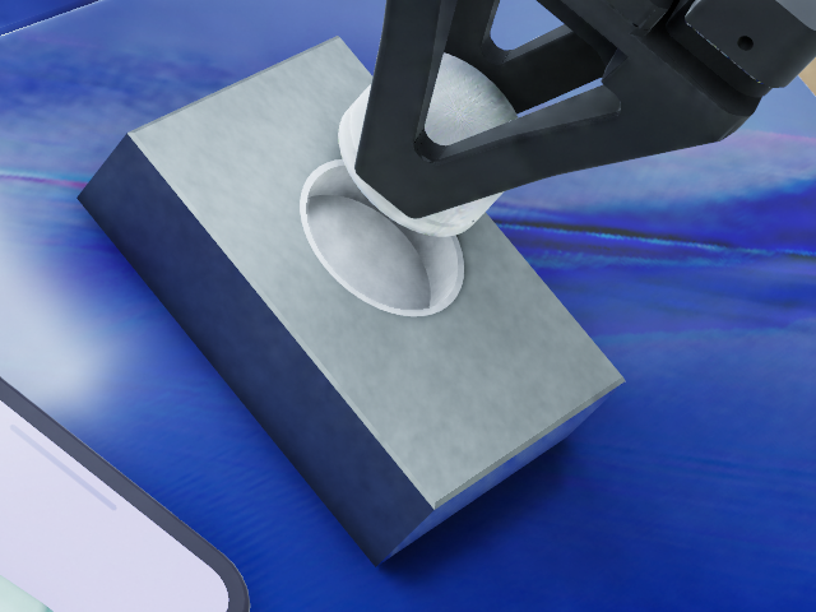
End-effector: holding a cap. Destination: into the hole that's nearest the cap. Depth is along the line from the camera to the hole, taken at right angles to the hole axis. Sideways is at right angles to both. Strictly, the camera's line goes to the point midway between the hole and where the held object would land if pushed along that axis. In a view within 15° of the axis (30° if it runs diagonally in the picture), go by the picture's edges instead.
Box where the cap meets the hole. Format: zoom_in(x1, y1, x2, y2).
zoom_in(210, 0, 630, 420)
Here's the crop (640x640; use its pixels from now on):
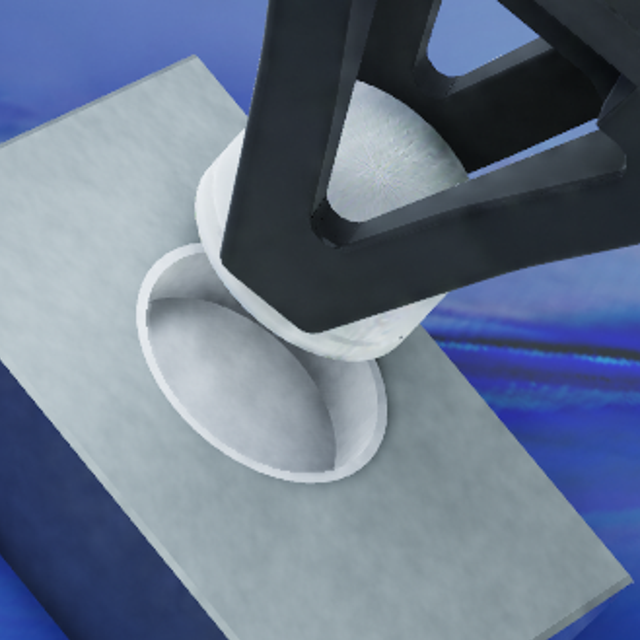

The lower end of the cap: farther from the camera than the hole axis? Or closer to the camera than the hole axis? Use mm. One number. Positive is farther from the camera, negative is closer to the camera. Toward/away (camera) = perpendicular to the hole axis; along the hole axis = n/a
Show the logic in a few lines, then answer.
Lower end at (305, 254), hole at (263, 360)
Gap along the axis ≈ 4.9 mm
Pushed straight in, it lands at (284, 277)
Its miss has a component of 76.1 px farther from the camera
Scale that way ≈ 5.44 px/mm
Offset = 76.1 / 5.44 = 14.0 mm
So: 14.0

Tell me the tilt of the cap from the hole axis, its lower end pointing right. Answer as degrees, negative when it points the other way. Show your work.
Lower end at (305, 254)
10 mm back along its center line: (351, 204)
If it were straight, that would be at (349, 204)
The difference has a component of 1.5 px right
At about 8.5 px/mm, that's 1.5 / 8.5 = 0.2 mm
Its upper end leans asin(0.2 / 10) = 1° that way, so its lower end points left
So: -1
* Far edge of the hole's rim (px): (320, 296)
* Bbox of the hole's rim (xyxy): [146, 251, 377, 473]
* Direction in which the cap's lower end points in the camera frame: [-0.54, 0.55, 0.64]
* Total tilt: 2°
